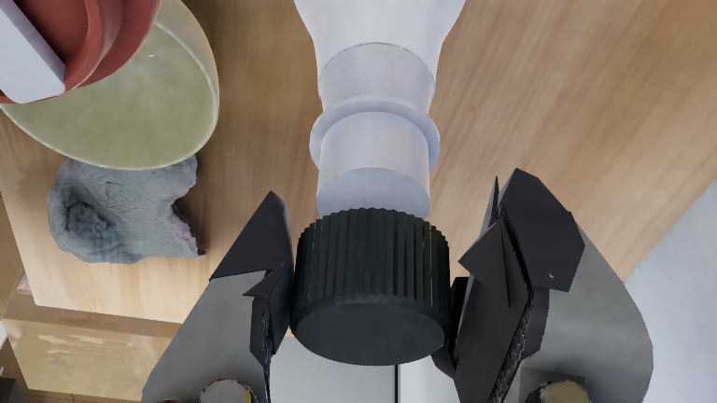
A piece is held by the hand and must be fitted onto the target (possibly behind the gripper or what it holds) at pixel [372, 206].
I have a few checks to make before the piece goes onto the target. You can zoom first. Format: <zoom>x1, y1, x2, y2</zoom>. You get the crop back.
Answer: <zoom>200, 50, 550, 400</zoom>
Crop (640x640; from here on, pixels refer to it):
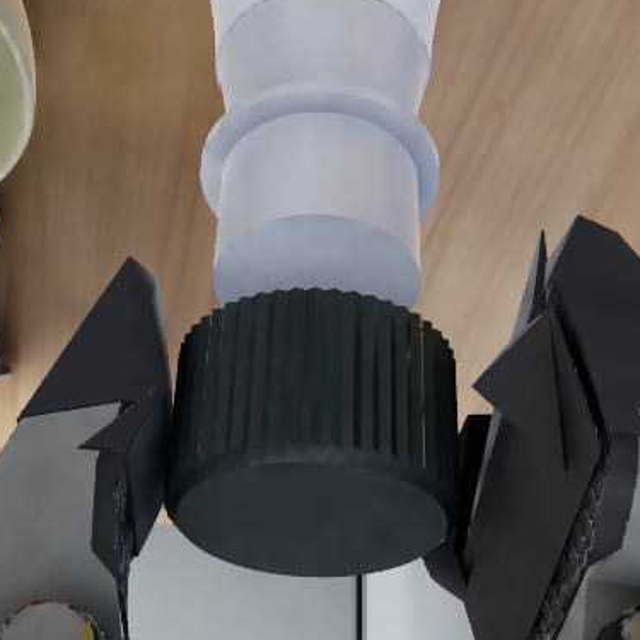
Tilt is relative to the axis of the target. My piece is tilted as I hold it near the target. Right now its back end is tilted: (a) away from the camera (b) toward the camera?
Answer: a
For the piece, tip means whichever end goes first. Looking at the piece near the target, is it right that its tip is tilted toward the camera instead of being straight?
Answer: Yes
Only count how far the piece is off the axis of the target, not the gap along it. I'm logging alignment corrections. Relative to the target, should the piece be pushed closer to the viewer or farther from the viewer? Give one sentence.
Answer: It should be pushed farther from the viewer.
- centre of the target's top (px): [316, 284]
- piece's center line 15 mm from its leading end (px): [312, 485]
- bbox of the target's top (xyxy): [212, 214, 421, 347]
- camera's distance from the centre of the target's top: 16.0 cm
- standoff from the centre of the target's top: 0.0162 m
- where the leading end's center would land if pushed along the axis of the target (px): [319, 258]
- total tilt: 4°
